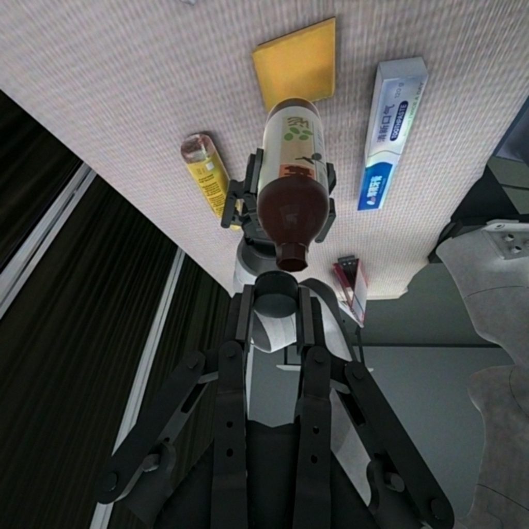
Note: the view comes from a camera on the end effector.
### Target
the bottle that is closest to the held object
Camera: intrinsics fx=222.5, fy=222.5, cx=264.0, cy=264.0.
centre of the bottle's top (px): (292, 265)
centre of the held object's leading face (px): (276, 285)
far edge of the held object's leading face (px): (276, 298)
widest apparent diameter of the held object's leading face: 44 px
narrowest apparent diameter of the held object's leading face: 27 px
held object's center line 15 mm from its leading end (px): (275, 303)
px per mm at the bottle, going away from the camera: 0.7
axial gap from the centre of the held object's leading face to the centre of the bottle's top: 19.2 mm
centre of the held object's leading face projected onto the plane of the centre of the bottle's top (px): (277, 260)
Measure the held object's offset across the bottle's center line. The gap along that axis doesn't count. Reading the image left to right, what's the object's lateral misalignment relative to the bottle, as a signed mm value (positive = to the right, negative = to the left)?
-11.1 mm
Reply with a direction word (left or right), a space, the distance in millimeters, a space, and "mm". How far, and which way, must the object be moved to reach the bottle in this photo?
right 11.1 mm
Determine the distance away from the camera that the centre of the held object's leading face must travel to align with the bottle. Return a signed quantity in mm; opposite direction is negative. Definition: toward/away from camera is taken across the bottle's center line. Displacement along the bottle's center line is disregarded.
6.6
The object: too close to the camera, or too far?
Too close
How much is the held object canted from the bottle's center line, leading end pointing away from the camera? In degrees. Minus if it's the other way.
15
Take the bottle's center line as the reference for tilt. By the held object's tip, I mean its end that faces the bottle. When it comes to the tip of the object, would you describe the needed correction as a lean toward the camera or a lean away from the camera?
Toward
